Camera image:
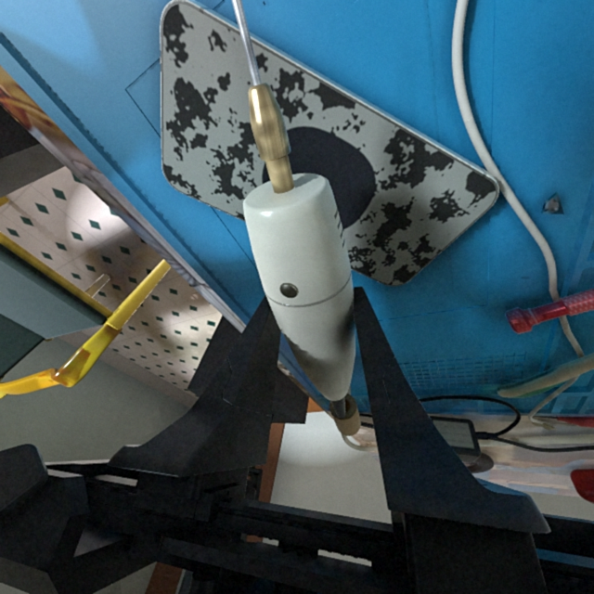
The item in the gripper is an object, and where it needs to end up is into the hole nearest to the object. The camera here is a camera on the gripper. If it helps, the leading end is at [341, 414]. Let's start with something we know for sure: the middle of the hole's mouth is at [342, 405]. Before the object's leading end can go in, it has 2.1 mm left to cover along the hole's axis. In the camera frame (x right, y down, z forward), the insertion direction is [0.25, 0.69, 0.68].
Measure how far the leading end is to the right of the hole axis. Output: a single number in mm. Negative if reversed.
-3.2
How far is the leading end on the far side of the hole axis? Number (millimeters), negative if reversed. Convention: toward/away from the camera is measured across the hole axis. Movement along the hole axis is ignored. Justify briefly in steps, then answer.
Leading end at [341, 414], hole at [342, 405]
Gap along the axis ≈ 2.1 mm
Pushed straight in, it lands at [341, 415]
Its miss has a component of 9.2 px nearer to the camera
Scale that way ≈ 1.36 px/mm
Offset = 9.2 / 1.36 = 6.8 mm
Final answer: -6.8
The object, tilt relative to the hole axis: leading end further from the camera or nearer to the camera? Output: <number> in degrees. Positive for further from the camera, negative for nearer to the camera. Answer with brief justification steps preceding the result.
If it were straight, the object would be seen about 21° from end-on
It's seen about 23° from end-on
Its tail end leans 23 - 21 = 2° further from the camera, so its leading end points nearer to the camera
Final answer: -2
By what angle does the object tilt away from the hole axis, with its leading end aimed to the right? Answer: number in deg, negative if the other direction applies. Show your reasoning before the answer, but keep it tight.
Leading end at [341, 414]
50 mm back along its center line: [332, 380]
If it were straight, that would be at [330, 384]
The difference has a component of 2.9 px to the right
At about 1.63 px/mm, that's 2.9 / 1.63 = 1.8 mm
Its tail end leans asin(1.8 / 50) = 2° that way, so its leading end points to the left
Final answer: -2
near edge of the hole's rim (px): [345, 413]
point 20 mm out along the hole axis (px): [339, 394]
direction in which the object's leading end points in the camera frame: [0.22, 0.72, 0.65]
